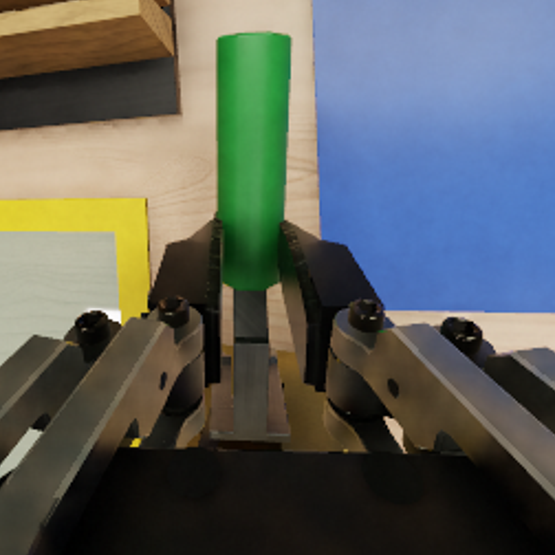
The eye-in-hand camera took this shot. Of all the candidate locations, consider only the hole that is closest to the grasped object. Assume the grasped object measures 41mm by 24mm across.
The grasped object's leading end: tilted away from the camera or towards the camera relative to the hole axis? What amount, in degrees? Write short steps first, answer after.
If it were straight, the grasped object would be seen about 58° from end-on
It's seen about 51° from end-on
Its back end leans 58 - 51 = 7° towards the camera, so its leading end points away from the camera
Answer: away, 7°
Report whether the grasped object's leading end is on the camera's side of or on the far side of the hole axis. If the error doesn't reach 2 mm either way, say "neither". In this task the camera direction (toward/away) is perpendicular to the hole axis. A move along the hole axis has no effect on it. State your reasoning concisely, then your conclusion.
Leading end at [246, 393], hole at [246, 411]
Gap along the axis ≈ 6.5 mm
Pushed straight in, it lands at [246, 410]
Its miss has a component of 0.3 px away from the camera
Scale that way ≈ 1.78 px/mm
Offset = 0.3 / 1.78 = 0.2 mm
Answer: neither
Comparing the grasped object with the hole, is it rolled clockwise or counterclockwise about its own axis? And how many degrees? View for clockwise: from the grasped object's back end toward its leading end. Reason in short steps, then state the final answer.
Across its leading end, its midline runs from [211, 391] to [281, 394]
Matched to the hole, that would run from [212, 388] to [282, 398]
So it's rolled about 9° counterclockwise
Answer: counterclockwise, 9°
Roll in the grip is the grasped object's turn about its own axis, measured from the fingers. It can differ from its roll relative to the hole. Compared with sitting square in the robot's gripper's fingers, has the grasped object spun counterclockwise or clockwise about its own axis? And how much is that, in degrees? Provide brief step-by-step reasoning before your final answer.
Across its leading end, its midline runs from [211, 391] to [281, 394]
Square in the fingers, that would run from [212, 391] to [281, 394]
So it's rolled about 0°
Answer: 0°
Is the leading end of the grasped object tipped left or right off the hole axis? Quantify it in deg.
0°
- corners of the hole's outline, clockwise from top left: [220, 374], [284, 382], [280, 461], [197, 447]
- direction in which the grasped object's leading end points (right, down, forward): [0.01, 0.97, 0.26]
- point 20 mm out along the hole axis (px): [247, 356]
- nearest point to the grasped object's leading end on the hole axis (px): [246, 393]
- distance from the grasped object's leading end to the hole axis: 0.2 mm
